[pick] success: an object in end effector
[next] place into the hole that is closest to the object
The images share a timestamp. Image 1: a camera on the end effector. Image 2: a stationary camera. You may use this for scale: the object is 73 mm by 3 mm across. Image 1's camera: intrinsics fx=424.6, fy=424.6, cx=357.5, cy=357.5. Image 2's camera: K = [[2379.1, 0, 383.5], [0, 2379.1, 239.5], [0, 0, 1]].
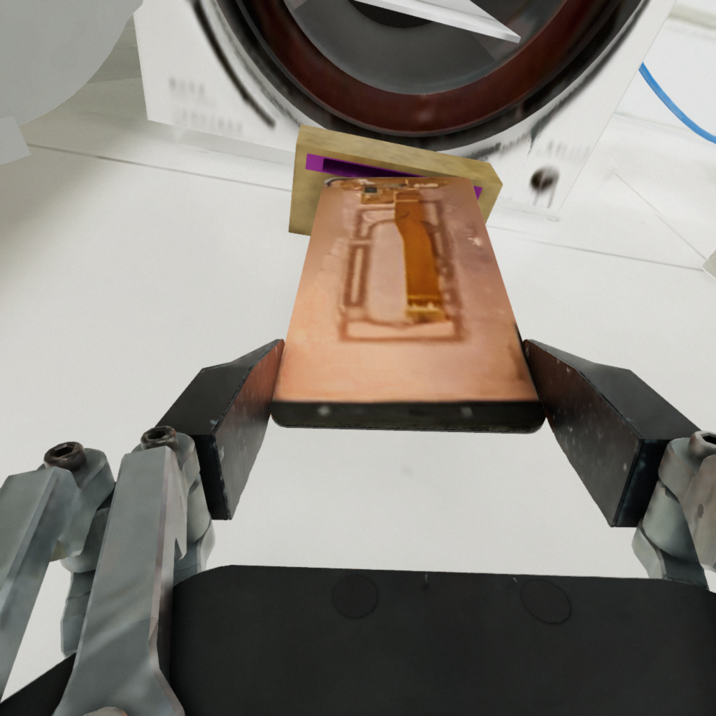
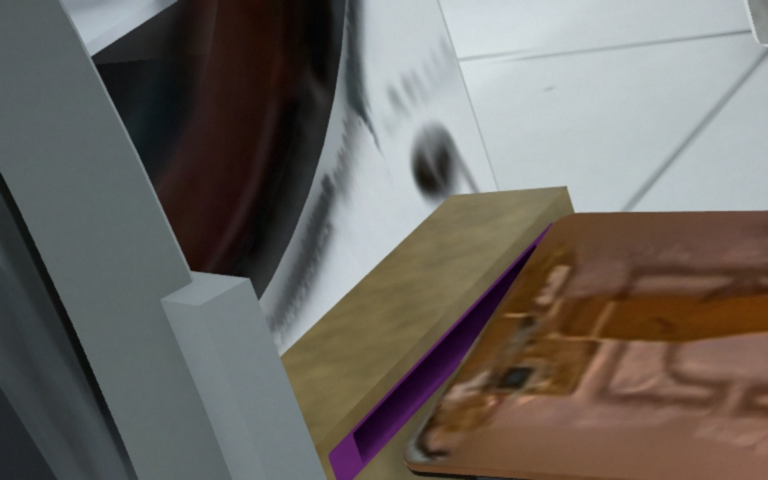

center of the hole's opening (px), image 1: (395,178)
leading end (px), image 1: (396,179)
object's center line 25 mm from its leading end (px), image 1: (397,202)
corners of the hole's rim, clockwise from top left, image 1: (323,158), (467,185), (462,197), (322,170)
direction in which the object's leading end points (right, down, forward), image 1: [0.05, -0.72, 0.69]
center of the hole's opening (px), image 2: (454,347)
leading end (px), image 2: (482,337)
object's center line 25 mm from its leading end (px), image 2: (592,340)
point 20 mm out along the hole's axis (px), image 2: (541,344)
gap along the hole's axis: 8 mm
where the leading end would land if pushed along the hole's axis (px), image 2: (448,338)
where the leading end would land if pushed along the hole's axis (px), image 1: (395,173)
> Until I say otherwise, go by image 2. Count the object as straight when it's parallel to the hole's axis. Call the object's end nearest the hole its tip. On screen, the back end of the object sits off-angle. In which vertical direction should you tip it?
Up
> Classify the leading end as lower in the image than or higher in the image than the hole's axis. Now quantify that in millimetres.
higher, 2 mm
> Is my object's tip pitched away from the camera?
Yes.
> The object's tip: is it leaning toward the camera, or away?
away
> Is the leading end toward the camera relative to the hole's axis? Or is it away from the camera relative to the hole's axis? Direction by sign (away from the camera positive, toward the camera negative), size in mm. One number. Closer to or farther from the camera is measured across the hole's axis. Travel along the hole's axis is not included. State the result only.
-2
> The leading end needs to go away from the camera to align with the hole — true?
yes
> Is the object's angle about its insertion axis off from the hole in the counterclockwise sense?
Yes.
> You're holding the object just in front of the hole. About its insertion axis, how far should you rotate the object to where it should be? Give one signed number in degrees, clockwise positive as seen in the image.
+12°
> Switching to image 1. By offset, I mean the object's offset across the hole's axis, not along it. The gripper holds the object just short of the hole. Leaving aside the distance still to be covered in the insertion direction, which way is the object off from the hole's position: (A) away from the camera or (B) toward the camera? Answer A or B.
B
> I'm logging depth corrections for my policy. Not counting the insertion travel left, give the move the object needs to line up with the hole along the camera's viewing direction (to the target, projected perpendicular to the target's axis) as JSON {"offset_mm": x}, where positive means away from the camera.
{"offset_mm": 3}
